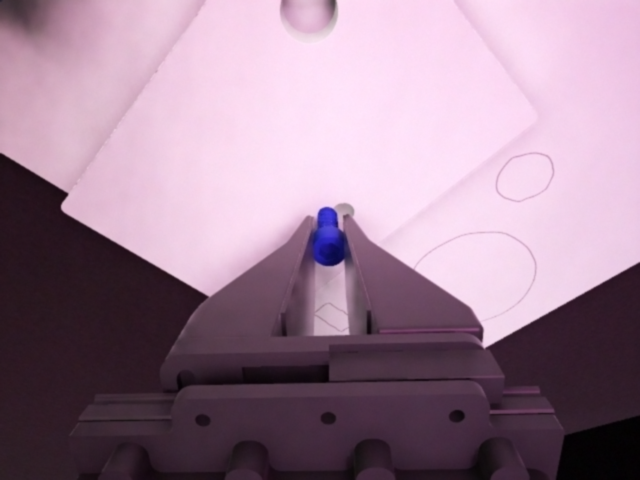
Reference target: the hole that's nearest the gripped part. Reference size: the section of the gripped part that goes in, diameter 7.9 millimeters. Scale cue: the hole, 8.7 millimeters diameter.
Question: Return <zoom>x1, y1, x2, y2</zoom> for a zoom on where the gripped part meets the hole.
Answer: <zoom>270, 190, 370, 290</zoom>
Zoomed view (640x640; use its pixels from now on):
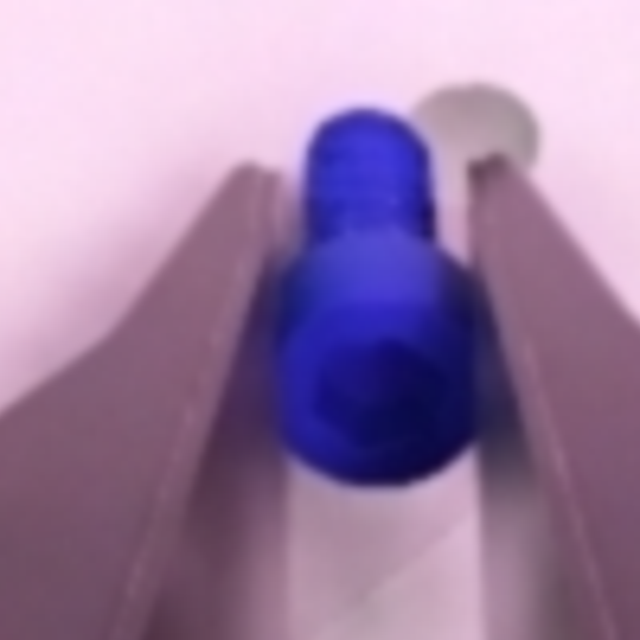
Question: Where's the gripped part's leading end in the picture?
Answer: (367, 163)
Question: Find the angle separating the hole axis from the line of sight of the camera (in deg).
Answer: 34
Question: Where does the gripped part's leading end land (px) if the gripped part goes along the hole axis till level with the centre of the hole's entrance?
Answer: (366, 152)
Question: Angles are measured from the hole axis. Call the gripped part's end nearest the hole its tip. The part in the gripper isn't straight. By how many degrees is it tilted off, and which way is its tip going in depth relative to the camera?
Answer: 8°, tip away from the camera
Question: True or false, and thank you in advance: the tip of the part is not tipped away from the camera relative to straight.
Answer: False
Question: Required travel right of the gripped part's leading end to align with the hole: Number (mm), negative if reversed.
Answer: 6.4
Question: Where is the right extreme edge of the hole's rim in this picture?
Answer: (539, 138)
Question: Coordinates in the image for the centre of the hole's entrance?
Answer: (468, 145)
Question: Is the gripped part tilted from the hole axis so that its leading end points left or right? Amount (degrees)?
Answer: 0°
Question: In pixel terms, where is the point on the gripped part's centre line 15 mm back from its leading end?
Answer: (373, 280)
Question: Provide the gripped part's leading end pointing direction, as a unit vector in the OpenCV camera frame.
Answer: [-0.01, -0.50, 0.87]
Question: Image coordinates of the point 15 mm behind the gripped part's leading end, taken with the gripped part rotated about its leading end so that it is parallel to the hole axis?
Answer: (377, 309)
